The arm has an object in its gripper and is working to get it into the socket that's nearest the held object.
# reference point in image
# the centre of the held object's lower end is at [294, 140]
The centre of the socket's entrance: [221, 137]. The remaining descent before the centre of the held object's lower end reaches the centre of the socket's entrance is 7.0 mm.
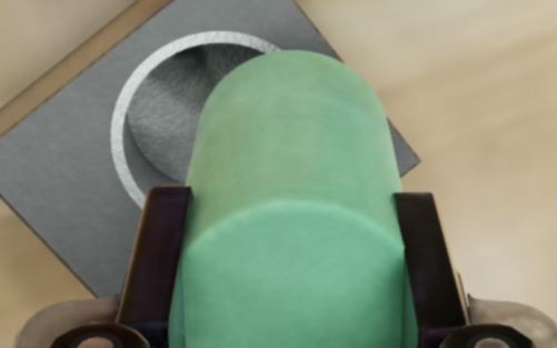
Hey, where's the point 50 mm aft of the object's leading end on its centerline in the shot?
[293, 252]

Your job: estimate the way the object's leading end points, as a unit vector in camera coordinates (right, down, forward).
[-0.07, -0.35, 0.93]

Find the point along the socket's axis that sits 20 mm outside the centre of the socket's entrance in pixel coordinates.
[226, 163]

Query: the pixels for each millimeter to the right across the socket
5.0

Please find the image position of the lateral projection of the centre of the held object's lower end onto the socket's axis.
[222, 146]

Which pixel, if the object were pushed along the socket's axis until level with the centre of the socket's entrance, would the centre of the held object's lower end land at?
[290, 132]

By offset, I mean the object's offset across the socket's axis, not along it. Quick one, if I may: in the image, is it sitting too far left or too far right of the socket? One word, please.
right

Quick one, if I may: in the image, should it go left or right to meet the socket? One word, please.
left

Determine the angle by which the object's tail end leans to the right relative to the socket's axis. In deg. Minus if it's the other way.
-7

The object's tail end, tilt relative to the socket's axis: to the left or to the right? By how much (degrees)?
Left, 7°

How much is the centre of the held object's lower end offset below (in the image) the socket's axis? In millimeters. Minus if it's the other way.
-0.5

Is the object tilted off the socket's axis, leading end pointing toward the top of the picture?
Yes

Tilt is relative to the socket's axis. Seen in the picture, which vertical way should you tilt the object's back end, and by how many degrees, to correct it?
Up, 6°
